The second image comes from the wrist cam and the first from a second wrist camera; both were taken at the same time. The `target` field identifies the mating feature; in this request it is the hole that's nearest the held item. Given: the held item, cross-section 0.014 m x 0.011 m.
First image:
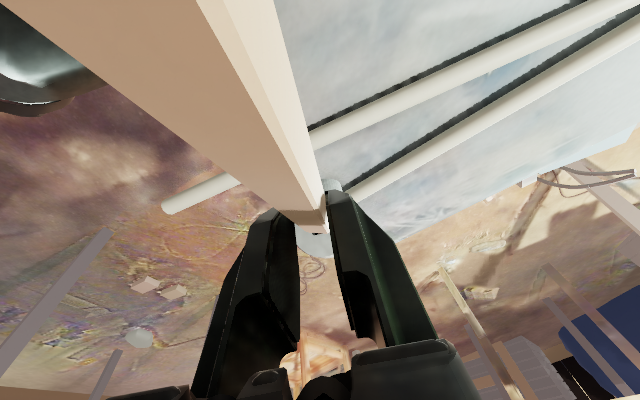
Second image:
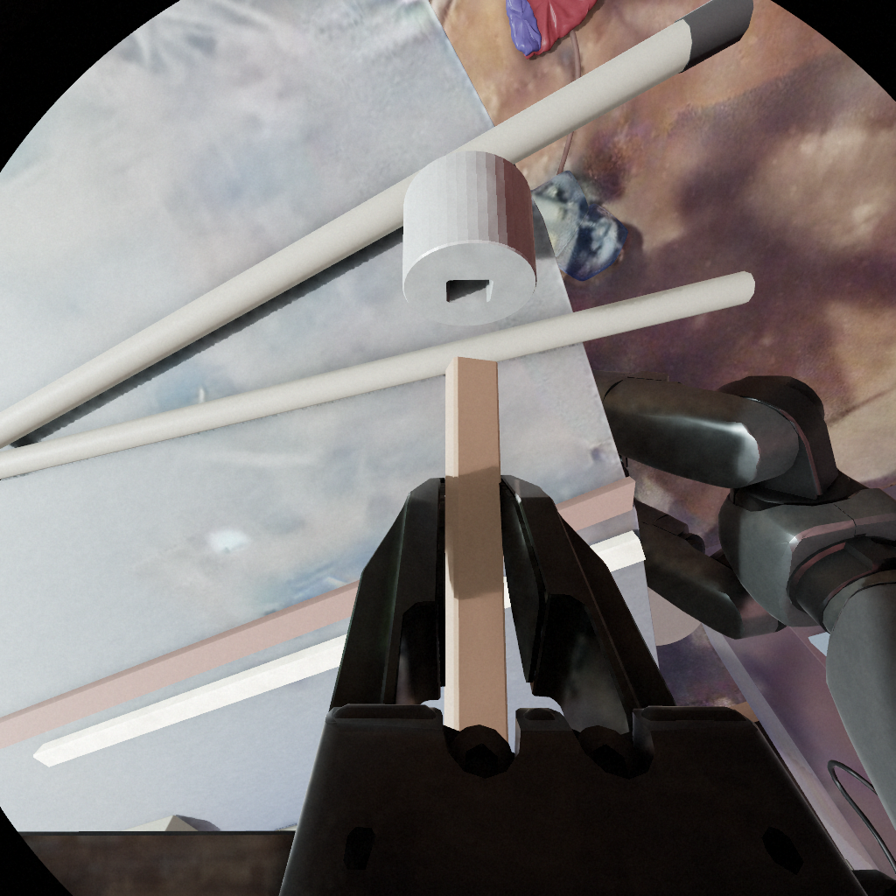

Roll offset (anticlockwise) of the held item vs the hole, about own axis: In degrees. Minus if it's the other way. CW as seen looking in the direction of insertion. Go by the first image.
-16
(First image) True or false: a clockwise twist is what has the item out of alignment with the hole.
True
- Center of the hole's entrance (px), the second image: [469, 291]
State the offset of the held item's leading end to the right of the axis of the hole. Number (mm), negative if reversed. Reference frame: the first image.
+1.0
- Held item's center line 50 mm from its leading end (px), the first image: [304, 204]
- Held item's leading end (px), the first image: [318, 223]
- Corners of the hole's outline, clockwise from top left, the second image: [446, 280], [494, 279], [489, 302], [446, 302]
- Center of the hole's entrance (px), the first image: [321, 224]
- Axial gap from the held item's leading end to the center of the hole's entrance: 28.8 mm
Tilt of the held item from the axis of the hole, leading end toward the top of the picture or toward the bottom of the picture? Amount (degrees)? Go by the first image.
Up, 1 degree
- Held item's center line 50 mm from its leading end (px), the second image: [473, 530]
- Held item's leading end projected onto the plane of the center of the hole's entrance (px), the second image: [469, 284]
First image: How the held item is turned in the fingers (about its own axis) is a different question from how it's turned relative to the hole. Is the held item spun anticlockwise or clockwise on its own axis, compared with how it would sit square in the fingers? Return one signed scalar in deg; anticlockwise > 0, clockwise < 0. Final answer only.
-15
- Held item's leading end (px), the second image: [471, 366]
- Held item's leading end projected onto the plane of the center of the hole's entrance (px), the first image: [322, 230]
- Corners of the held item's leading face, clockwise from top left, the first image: [306, 213], [330, 214], [329, 233], [305, 232]
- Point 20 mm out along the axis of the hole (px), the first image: [318, 219]
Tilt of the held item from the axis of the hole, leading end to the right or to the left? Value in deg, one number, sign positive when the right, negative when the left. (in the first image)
-1
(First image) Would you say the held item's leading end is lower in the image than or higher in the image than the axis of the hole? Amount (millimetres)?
Lower, 3.9 mm
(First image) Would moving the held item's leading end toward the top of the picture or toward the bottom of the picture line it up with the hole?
Up
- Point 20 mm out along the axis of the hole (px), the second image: [470, 346]
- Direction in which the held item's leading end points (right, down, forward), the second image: [0.00, -0.98, 0.21]
